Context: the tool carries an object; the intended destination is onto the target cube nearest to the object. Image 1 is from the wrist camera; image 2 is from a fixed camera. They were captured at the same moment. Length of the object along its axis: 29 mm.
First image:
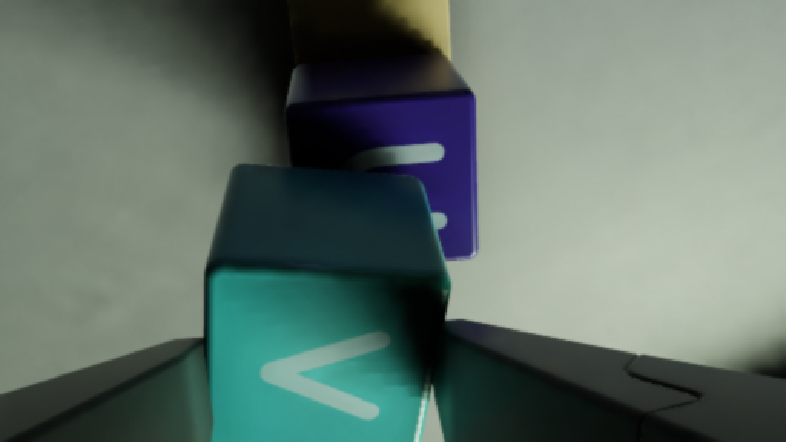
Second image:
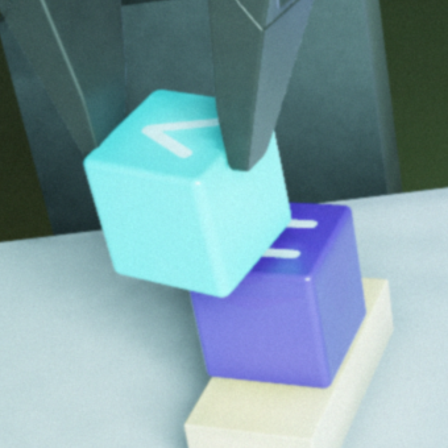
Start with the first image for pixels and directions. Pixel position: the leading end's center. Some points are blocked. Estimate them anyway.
(321,249)
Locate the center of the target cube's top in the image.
(386,187)
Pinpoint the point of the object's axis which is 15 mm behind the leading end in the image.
(321,303)
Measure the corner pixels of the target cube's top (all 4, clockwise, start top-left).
(281,105), (477,88), (480,261), (304,278)
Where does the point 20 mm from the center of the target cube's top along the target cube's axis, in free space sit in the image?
(397,242)
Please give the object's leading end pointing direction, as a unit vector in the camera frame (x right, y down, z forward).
[-0.09, -0.47, 0.88]
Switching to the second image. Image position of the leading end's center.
(204,247)
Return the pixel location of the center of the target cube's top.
(268,235)
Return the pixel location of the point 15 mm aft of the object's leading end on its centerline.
(189,189)
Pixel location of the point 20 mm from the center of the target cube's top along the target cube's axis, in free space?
(253,154)
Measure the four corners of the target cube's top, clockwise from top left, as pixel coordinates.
(229,196), (353,202), (311,278), (180,268)
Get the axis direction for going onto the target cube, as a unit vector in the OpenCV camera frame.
[0.19, 0.84, 0.52]
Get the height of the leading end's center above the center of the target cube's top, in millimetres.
1.9
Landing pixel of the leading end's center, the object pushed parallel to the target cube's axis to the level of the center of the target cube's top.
(205,254)
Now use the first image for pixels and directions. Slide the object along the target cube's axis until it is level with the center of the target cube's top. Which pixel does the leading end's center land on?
(321,244)
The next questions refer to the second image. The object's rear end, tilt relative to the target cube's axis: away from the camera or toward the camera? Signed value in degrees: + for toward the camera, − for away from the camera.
4
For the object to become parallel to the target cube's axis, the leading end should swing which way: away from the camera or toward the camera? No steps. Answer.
toward
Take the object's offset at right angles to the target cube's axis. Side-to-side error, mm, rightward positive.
-14.0 mm
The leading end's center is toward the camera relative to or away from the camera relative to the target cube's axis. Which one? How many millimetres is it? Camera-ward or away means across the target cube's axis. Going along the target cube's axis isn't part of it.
2.8 mm toward
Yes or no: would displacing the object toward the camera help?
No
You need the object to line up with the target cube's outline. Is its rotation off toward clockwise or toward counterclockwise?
It's off toward clockwise.
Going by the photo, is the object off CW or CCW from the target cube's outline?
It's off 11° CW.
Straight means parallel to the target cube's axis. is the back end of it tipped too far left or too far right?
left
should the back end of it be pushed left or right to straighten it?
right
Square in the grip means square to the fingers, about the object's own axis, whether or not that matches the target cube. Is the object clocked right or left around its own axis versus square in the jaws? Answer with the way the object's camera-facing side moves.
left
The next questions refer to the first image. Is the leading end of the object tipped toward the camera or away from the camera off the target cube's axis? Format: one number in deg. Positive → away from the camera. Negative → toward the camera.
-4
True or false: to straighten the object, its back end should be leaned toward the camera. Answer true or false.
true
